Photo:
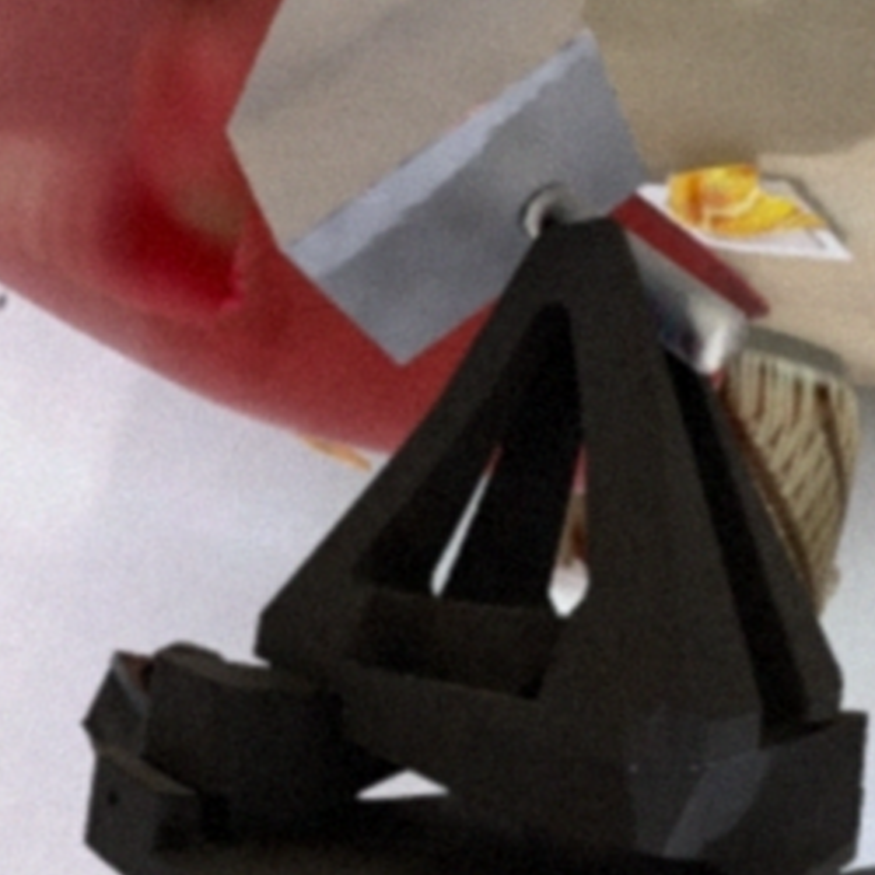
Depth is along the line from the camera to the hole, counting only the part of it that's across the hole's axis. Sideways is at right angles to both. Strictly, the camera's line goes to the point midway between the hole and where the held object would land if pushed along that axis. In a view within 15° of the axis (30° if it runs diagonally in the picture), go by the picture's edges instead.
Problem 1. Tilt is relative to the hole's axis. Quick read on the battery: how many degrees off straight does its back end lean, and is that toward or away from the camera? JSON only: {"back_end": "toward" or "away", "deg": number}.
{"back_end": "toward", "deg": 7}
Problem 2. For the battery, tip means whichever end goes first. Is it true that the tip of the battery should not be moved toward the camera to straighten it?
No
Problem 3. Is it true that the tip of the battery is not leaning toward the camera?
Yes
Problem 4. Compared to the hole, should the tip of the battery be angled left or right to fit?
Right.
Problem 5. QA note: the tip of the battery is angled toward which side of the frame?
Left
